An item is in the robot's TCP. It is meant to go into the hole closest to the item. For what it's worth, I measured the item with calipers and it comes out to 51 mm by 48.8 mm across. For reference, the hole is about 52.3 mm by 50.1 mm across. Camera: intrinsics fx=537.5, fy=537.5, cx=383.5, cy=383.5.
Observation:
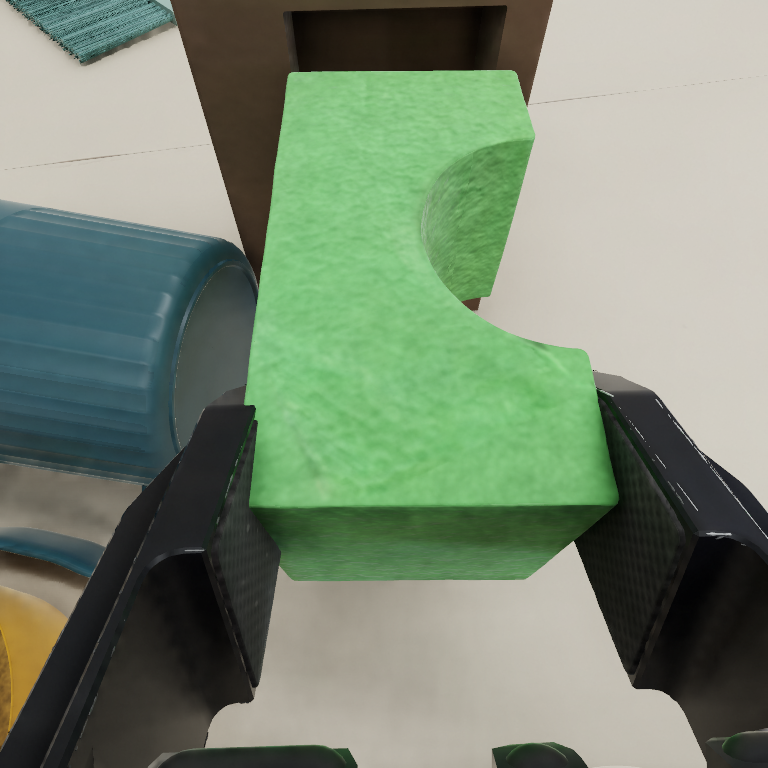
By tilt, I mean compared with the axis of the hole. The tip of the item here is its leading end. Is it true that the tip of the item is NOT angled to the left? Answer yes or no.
yes
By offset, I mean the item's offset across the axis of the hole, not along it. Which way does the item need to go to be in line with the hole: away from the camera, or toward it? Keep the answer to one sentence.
It needs to go toward the camera.
